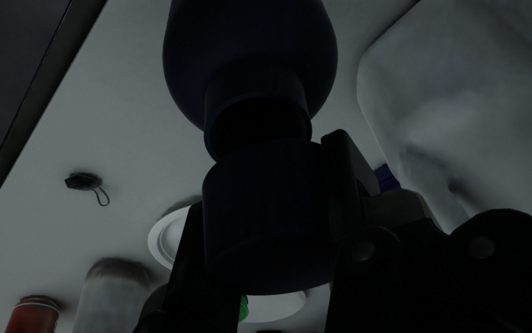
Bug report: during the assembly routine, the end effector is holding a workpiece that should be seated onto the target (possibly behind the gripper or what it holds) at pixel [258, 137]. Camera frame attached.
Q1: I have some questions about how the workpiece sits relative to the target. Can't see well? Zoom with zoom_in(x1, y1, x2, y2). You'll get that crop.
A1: zoom_in(120, 73, 380, 333)
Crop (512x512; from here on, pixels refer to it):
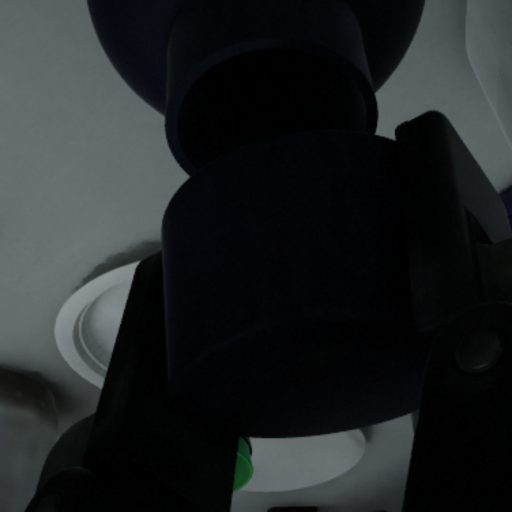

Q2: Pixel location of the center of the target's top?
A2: (272, 128)

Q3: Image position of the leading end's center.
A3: (302, 218)

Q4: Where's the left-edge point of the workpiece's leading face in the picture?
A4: (162, 239)

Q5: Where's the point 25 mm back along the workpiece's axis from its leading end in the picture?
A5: (330, 375)

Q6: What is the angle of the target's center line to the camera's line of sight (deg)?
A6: 41.4 degrees

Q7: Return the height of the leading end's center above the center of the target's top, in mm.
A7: 21.9 mm

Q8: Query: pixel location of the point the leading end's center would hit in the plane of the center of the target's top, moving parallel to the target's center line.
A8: (290, 123)

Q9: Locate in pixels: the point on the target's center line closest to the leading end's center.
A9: (282, 223)

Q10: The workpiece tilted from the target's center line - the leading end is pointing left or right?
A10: Left

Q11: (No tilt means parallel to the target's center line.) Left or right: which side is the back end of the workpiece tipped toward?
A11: Right

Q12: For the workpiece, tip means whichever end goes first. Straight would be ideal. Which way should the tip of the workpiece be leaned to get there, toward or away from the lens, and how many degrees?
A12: Away from the lens, 9.1°

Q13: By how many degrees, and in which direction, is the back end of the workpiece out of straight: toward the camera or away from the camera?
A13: 9.1°, away from the camera

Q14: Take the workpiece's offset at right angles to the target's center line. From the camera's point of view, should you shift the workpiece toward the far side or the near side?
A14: The far side
